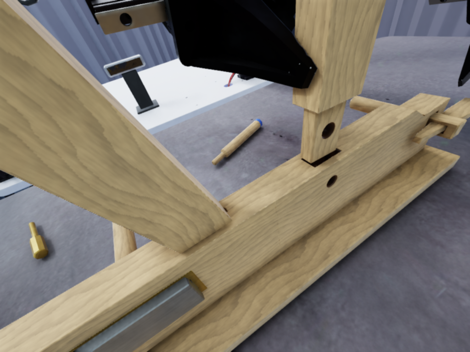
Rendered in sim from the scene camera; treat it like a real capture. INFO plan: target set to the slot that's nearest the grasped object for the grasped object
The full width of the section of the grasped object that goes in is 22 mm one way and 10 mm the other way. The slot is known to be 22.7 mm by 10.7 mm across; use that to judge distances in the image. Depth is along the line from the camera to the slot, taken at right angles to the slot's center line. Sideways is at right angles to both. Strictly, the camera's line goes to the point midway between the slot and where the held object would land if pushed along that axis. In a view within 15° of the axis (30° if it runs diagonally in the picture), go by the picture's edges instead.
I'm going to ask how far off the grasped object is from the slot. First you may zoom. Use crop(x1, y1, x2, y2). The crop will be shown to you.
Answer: crop(150, 10, 390, 250)
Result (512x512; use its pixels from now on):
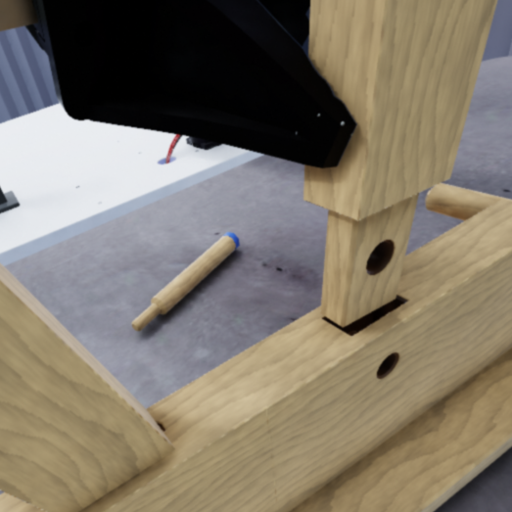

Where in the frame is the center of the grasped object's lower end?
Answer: (357, 307)

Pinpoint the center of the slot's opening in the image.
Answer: (364, 309)

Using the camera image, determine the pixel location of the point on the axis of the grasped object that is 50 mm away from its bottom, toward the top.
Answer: (384, 128)

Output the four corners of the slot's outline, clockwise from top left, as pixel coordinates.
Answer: (323, 318), (376, 286), (407, 300), (351, 335)

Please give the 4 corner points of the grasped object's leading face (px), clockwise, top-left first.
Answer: (318, 314), (370, 286), (397, 300), (342, 330)

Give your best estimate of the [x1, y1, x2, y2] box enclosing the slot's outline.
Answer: [323, 286, 407, 335]

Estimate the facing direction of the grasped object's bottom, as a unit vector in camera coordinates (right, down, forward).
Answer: [0.16, 0.73, 0.66]

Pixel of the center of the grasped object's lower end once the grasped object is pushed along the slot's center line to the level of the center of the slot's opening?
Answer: (356, 313)

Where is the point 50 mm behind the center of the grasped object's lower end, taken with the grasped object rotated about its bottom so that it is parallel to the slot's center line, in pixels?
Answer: (374, 130)

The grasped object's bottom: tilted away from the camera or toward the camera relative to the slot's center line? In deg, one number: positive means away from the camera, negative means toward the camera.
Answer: -1

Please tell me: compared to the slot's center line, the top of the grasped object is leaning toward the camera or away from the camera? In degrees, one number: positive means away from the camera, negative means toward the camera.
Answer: 1

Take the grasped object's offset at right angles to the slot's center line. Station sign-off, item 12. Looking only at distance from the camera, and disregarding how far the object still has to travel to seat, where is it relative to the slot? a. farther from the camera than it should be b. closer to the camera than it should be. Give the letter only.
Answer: b

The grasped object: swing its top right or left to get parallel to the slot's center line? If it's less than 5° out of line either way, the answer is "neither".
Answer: neither

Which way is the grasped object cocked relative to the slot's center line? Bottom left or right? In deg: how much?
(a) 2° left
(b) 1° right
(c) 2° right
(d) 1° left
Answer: a

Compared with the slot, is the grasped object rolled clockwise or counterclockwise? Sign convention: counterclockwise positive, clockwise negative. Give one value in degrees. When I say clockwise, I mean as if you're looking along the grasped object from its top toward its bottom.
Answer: -1
